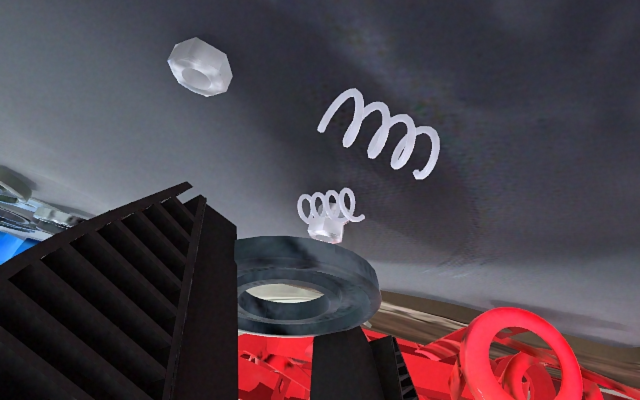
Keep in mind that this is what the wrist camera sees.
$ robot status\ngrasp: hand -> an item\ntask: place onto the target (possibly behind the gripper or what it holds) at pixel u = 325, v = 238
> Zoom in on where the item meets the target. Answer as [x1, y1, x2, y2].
[130, 140, 390, 400]
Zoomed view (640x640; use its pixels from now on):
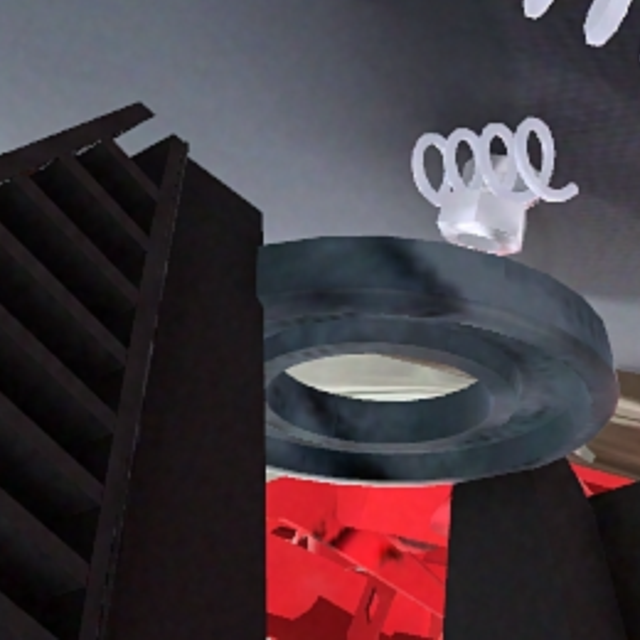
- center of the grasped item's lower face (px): (383, 357)
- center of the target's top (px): (480, 242)
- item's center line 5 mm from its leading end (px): (380, 403)
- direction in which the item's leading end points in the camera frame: [0.01, -0.78, 0.62]
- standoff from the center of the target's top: 15 mm
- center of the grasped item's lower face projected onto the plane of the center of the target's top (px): (417, 226)
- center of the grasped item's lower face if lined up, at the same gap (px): (450, 374)
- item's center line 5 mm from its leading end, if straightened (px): (370, 405)
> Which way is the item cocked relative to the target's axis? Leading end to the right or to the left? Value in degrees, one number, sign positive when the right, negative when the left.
-10
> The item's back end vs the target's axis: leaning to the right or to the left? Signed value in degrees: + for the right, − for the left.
+10
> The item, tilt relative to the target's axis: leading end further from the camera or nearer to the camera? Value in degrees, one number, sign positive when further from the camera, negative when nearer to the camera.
+17
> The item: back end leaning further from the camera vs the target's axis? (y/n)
no
